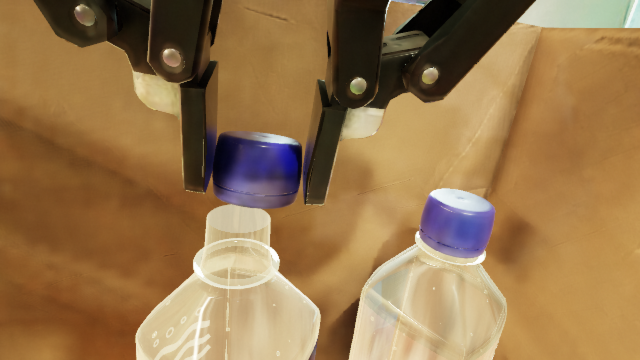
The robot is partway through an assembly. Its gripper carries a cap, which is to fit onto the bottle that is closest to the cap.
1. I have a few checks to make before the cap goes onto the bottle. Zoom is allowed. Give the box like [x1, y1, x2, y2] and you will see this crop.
[170, 110, 320, 260]
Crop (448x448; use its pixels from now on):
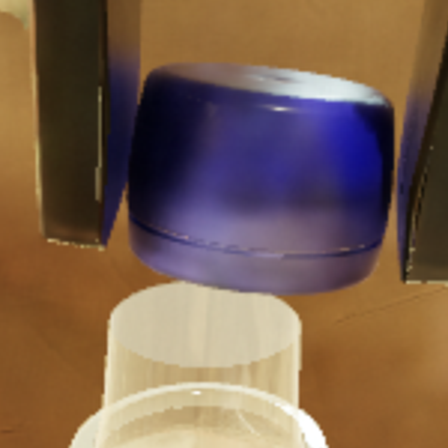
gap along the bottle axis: 8.1 mm
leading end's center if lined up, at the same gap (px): (208, 259)
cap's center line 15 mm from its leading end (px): (267, 136)
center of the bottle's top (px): (206, 320)

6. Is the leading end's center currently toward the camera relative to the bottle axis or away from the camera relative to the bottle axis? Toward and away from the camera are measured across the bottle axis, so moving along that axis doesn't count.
away

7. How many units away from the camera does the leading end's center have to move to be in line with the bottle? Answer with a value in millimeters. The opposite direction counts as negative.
-1.2

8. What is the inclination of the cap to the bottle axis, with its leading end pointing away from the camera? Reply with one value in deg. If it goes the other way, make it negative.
-7

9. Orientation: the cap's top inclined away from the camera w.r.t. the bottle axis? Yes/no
yes
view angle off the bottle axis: 63°
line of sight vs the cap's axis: 74°

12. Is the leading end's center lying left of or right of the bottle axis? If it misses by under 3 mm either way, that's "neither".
right

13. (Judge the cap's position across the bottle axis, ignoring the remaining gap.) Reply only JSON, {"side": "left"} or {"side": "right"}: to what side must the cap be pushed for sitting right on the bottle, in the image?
{"side": "left"}
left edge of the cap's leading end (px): (127, 246)
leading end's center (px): (255, 257)

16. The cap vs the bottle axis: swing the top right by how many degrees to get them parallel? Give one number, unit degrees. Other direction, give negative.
-3
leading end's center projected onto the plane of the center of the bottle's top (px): (251, 317)
